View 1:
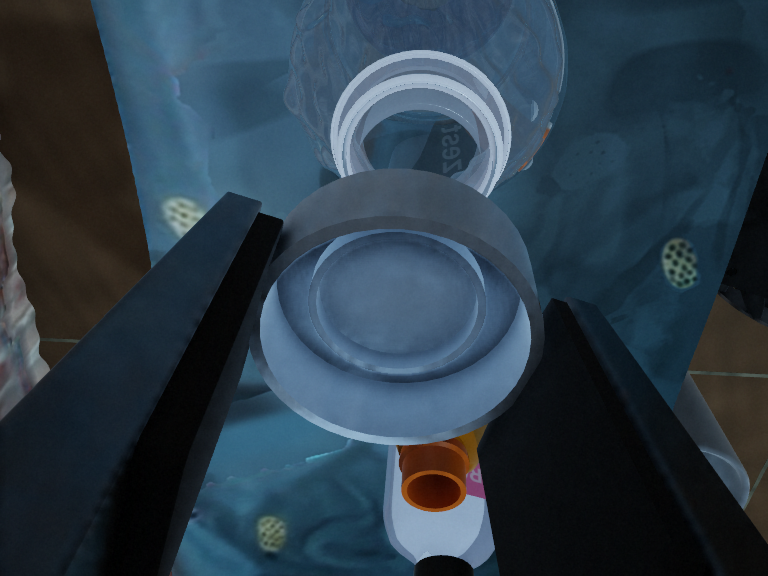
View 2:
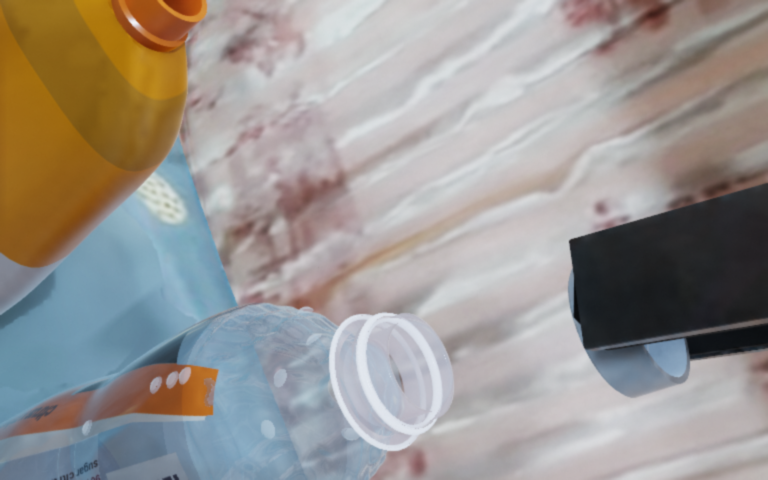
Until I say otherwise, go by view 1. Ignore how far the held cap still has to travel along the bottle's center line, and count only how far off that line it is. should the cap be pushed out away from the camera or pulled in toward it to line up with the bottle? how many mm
pushed out away from the camera, 8.2 mm

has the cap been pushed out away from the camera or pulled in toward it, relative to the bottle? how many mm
pulled in toward the camera, 8.2 mm

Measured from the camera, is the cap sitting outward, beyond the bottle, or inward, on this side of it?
Inward

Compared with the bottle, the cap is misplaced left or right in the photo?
Left

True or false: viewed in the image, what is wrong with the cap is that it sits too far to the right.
False

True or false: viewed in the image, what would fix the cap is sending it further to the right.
True
